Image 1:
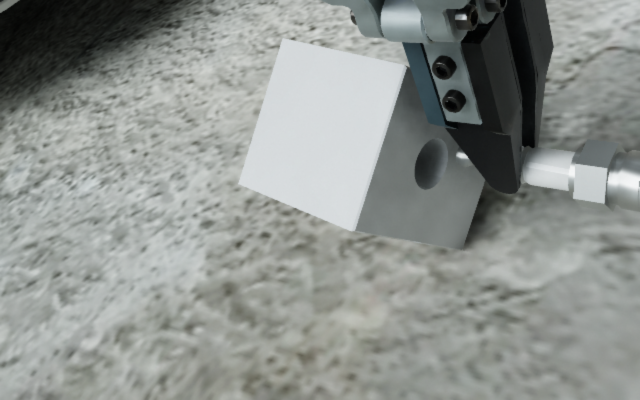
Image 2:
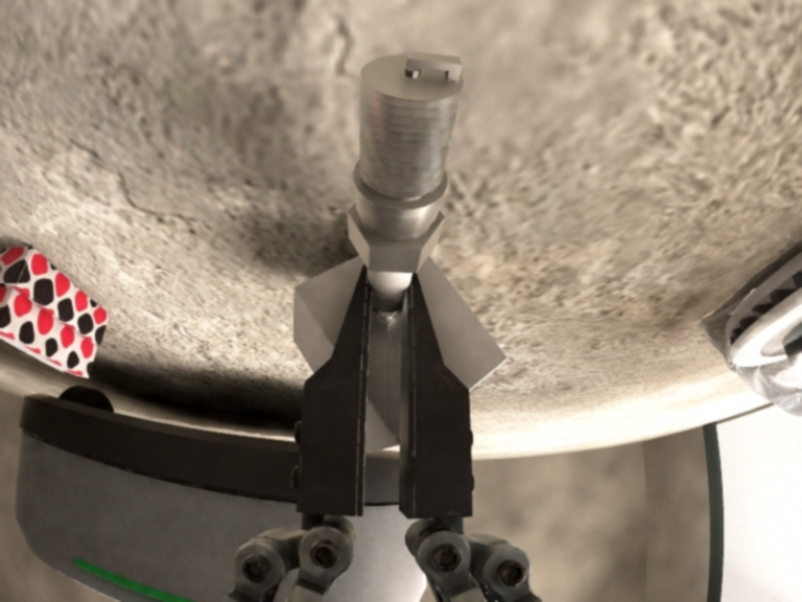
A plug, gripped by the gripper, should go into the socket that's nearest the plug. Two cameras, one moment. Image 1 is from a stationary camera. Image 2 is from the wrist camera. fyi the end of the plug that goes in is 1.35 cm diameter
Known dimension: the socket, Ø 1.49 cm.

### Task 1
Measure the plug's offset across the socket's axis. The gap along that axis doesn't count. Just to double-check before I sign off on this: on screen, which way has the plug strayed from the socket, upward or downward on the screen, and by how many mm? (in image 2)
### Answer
Upward, 3.5 mm
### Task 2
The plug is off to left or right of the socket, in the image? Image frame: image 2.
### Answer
Left
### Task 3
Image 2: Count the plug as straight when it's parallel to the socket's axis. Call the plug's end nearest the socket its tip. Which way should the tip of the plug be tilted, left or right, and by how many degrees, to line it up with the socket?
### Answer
Left, 11 degrees
